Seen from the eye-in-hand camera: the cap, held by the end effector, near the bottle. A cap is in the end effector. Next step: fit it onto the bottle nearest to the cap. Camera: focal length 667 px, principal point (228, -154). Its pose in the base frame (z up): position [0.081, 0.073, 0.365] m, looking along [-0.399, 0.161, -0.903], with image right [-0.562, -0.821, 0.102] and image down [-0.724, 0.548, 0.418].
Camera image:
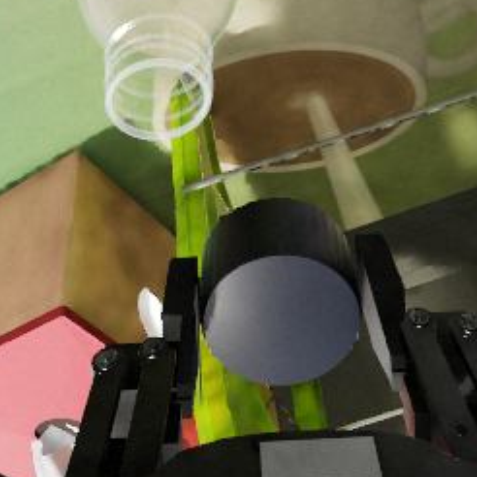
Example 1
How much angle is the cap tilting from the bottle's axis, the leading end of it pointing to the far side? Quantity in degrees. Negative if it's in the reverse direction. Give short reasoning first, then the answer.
Leading end at (275, 262)
10 mm back along its center line: (279, 294)
If it were straight, that would be at (282, 300)
The difference has a component of 5.6 px to the near side
At about 2.42 px/mm, that's 5.6 / 2.42 = 2.3 mm
Its back end leans asin(2.3 / 10) = 13° that way, so its leading end points to the far side
=> 13
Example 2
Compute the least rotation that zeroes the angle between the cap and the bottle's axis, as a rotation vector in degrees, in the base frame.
[-3, -13, 0]
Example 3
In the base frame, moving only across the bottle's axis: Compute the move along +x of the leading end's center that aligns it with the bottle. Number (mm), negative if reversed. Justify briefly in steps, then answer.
Move right ≈ -29.2 mm, along [-0.52, -0.85, 0.00]
Move to the far side ≈ -18.9 mm, along [-0.85, 0.52, 0.00]
x: -29.2 × -0.52 + -18.9 × -0.85 = 31.2 mm
=> 31.2
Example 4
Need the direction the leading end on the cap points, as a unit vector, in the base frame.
[-0.23, 0.06, -0.97]
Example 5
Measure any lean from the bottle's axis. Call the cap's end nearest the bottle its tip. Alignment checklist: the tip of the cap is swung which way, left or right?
right
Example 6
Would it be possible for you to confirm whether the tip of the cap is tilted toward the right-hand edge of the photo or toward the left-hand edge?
It is tilted toward the right-hand edge.
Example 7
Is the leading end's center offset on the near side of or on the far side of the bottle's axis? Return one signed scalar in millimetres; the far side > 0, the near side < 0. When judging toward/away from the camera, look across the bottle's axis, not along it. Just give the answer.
18.9
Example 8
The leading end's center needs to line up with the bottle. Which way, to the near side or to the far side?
near side
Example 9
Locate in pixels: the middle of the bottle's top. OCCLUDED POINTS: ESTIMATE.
(159, 103)
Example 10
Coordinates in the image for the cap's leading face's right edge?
(350, 256)
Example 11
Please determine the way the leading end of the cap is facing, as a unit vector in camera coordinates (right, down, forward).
[-0.02, -0.20, 0.98]
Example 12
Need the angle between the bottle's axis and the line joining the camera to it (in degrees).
46 degrees
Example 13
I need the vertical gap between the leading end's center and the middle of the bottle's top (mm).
42.4 mm
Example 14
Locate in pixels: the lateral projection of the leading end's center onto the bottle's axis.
(160, 230)
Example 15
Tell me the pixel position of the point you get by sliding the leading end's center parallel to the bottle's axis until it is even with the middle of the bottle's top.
(254, 135)
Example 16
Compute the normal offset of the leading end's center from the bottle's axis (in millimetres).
34.8 mm
